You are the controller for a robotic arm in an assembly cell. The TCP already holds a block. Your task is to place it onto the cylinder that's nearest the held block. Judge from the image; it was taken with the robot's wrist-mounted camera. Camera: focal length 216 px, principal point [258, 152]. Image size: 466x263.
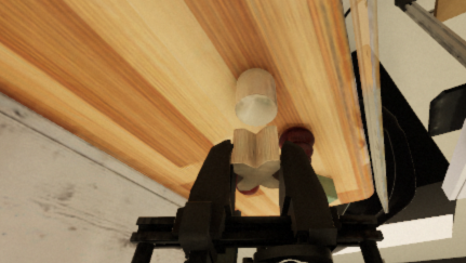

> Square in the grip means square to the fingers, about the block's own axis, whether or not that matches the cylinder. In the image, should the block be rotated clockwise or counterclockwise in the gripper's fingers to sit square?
clockwise

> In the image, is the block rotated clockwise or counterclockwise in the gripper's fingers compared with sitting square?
counterclockwise

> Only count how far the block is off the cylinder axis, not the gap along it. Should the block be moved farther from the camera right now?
Yes

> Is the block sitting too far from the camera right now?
No

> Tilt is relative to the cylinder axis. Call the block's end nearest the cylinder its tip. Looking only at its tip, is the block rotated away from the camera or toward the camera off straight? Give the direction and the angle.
Away from the camera, 3°
